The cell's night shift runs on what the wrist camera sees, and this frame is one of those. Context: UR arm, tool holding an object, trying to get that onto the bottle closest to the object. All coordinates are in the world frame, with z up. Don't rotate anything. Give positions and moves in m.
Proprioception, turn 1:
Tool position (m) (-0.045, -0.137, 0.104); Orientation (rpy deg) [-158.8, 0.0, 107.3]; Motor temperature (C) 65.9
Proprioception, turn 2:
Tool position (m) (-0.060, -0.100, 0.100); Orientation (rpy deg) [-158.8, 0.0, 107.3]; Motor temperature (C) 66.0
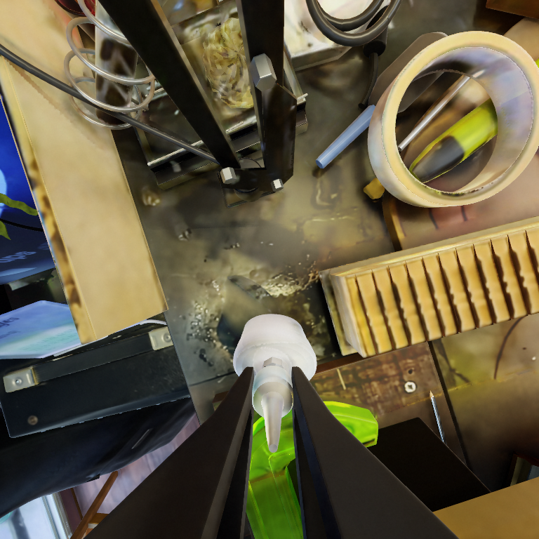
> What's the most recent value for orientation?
[-158.8, 0.0, 107.3]

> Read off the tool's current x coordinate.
-0.060
